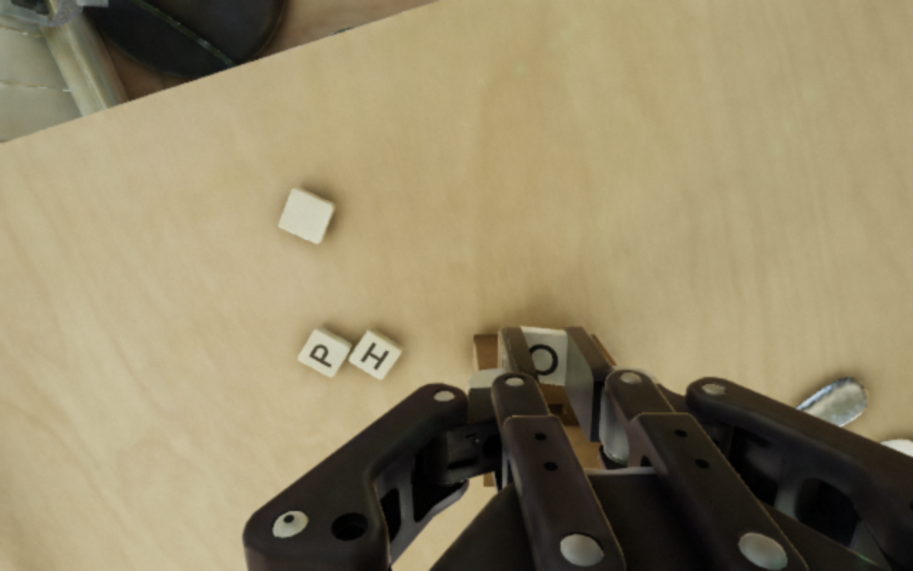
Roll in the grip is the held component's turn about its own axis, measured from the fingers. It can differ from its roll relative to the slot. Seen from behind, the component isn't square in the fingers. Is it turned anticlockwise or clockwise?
clockwise
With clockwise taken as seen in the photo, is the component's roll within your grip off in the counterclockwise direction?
No
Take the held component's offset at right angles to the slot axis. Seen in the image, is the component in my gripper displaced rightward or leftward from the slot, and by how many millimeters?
Rightward, 1.3 mm
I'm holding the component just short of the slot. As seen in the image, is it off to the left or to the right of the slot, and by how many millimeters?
To the right, 1.3 mm
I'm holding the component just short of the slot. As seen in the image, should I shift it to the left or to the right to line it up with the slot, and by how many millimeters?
To the left, 1.3 mm
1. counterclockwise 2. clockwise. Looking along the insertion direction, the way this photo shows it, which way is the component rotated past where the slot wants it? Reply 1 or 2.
2
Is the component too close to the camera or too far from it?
Too far
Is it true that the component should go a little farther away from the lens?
No
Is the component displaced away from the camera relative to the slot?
Yes
